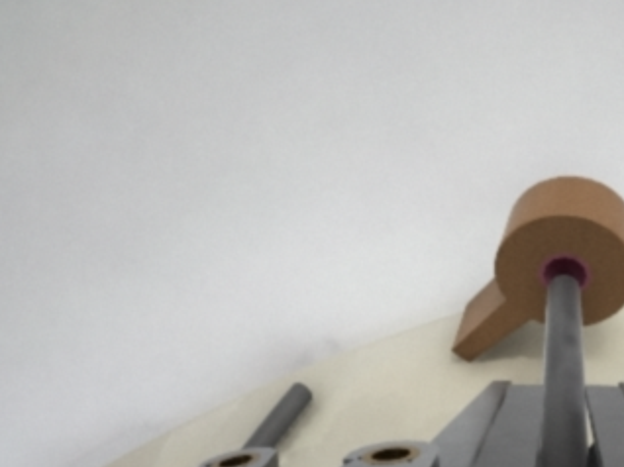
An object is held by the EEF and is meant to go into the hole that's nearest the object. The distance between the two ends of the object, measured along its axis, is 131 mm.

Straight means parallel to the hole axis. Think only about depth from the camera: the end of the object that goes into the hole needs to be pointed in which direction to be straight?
Toward the camera
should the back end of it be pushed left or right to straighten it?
left
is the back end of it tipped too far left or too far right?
right
